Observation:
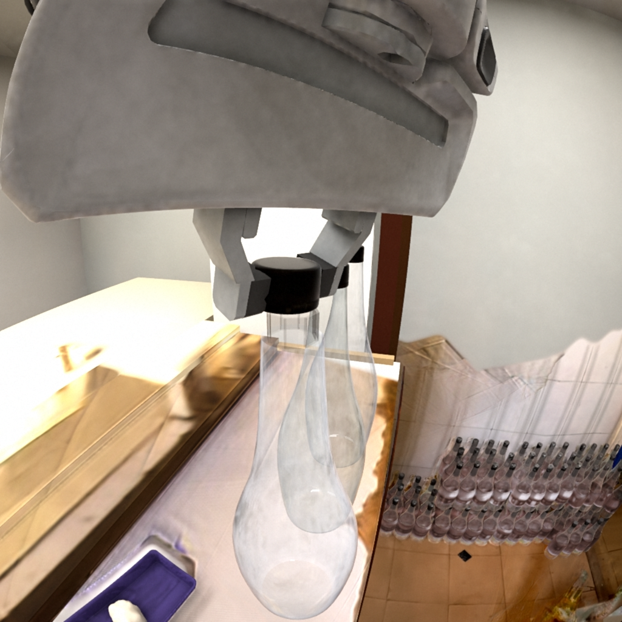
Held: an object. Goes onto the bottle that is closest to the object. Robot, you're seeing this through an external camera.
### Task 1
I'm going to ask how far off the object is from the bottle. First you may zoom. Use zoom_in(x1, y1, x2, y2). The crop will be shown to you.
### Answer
zoom_in(210, 210, 360, 360)
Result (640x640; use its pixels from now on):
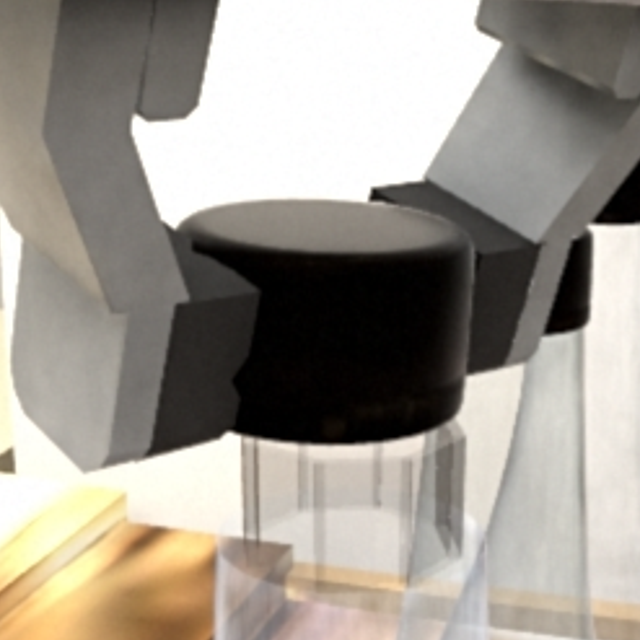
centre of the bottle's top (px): [350, 425]
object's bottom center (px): [316, 393]
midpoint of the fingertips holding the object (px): [286, 396]
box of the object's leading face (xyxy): [169, 350, 462, 446]
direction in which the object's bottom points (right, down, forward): [-0.07, 0.94, 0.34]
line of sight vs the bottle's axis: 71°
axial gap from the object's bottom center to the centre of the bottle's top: 4.6 mm
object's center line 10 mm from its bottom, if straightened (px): [316, 297]
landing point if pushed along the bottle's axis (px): [316, 436]

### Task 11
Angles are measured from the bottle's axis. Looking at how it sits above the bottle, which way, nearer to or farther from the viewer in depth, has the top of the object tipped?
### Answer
Toward the viewer

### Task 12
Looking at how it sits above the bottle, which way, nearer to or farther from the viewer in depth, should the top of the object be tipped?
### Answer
Away from the viewer

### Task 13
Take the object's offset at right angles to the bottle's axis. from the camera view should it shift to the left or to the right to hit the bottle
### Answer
to the right

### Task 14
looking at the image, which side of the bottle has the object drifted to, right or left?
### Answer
left

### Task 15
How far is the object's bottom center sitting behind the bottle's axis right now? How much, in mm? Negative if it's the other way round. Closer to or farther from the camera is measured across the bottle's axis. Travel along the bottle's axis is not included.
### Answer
-3.5

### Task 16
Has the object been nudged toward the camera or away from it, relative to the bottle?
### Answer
Toward it

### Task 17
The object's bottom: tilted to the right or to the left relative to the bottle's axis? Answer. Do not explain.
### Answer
left

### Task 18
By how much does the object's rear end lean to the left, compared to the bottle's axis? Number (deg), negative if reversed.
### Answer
-2
